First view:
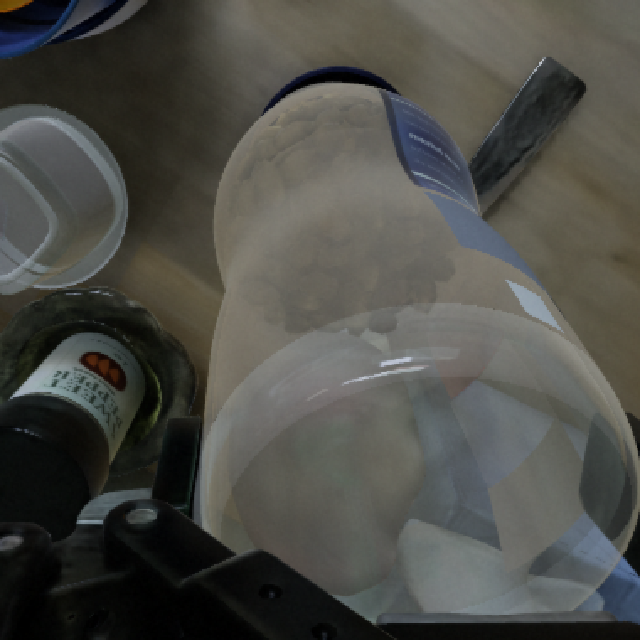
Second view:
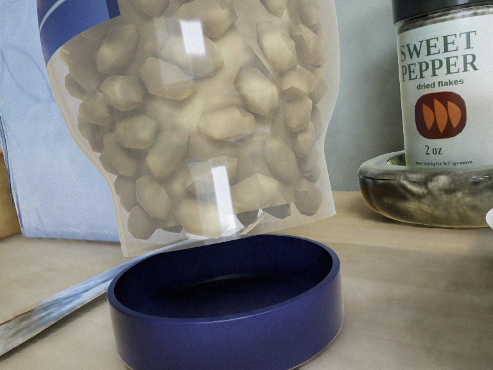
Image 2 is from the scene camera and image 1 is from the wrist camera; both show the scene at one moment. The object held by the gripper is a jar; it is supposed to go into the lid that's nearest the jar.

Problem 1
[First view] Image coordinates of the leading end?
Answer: [326, 165]

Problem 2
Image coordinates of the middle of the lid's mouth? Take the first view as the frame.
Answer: [334, 157]

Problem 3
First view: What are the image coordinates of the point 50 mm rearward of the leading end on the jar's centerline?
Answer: [339, 219]

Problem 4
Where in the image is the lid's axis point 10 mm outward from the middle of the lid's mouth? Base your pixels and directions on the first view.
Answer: [334, 160]

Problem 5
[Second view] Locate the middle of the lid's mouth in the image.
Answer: [224, 267]

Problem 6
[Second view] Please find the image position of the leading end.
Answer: [230, 235]

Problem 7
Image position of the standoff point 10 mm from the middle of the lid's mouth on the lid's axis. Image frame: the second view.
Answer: [220, 234]

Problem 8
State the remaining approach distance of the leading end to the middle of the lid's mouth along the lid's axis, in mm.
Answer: 8.9 mm

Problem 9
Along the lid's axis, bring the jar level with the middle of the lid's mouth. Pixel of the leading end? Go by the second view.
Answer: [234, 264]

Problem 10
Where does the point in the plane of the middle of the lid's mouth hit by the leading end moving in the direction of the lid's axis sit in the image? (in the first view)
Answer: [326, 162]

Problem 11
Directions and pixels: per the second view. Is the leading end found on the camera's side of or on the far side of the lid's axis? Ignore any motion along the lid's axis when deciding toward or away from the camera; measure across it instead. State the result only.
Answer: far side

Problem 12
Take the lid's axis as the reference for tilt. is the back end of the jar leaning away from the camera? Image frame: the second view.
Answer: yes

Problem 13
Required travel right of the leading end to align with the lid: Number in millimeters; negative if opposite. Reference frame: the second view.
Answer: -3.1

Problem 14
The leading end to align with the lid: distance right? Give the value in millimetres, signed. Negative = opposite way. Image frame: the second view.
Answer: -3.1

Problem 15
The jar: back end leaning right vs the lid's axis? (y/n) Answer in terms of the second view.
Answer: no
